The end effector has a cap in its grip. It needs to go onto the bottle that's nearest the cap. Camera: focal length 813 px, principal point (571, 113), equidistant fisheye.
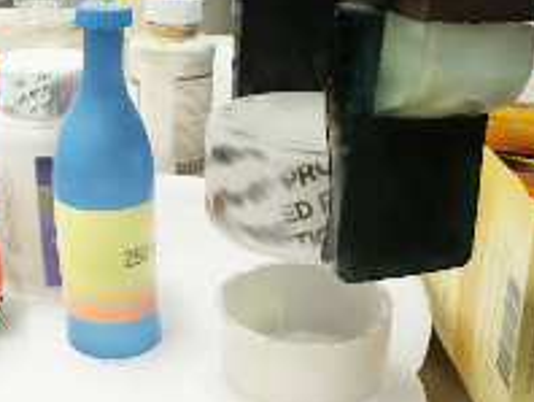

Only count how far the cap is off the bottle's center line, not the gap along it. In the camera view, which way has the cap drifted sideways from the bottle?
To the right
